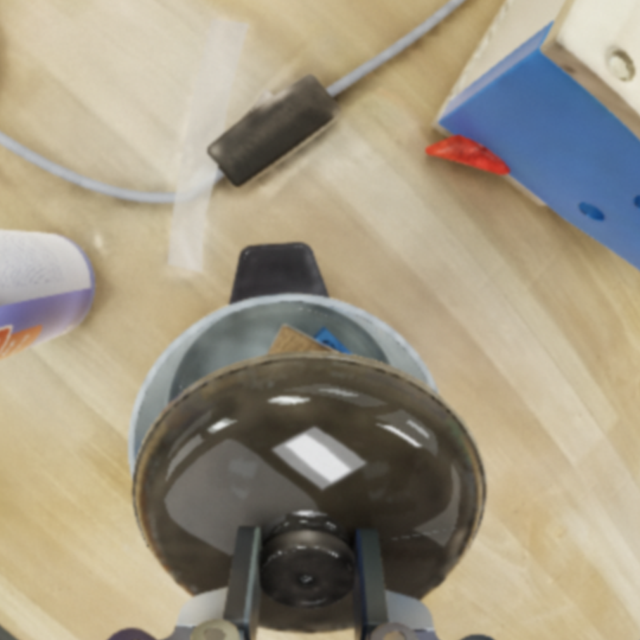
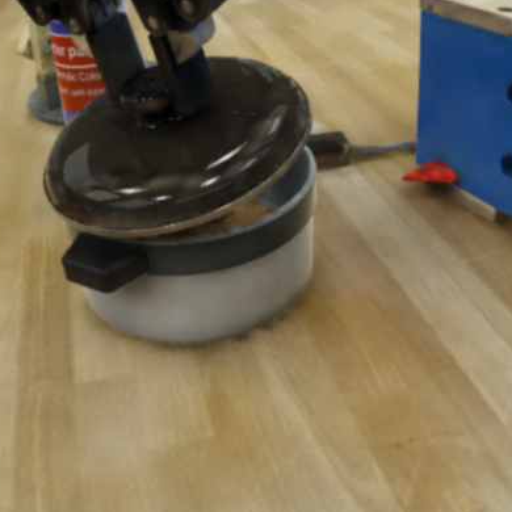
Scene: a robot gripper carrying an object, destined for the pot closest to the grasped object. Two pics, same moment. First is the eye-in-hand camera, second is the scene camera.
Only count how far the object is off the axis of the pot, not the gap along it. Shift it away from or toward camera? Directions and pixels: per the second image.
Away
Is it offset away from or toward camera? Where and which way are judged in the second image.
Toward
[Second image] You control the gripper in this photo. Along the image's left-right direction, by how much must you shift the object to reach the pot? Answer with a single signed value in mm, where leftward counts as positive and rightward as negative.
-3.0 mm
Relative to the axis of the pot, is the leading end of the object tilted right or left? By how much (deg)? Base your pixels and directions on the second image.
right, 12°
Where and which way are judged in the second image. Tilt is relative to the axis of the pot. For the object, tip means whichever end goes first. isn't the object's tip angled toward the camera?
no
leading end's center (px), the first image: (309, 513)
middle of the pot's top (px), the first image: (289, 459)
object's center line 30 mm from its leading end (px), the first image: (308, 576)
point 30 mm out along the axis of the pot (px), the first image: (293, 494)
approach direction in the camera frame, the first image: [-0.02, -0.20, 0.98]
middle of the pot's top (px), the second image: (185, 168)
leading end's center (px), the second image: (175, 142)
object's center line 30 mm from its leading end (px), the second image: (154, 85)
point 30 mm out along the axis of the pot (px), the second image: (178, 110)
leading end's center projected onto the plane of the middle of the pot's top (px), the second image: (180, 182)
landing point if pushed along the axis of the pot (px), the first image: (305, 489)
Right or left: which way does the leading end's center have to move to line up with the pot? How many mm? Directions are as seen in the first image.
left, 4.6 mm
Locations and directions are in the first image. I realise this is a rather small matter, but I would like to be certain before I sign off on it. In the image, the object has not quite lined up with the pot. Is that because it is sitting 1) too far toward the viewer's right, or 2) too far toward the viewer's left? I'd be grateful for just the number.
1
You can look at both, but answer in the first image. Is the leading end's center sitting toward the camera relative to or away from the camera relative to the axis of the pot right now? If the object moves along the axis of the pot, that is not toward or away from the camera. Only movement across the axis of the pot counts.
away
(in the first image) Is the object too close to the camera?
No.
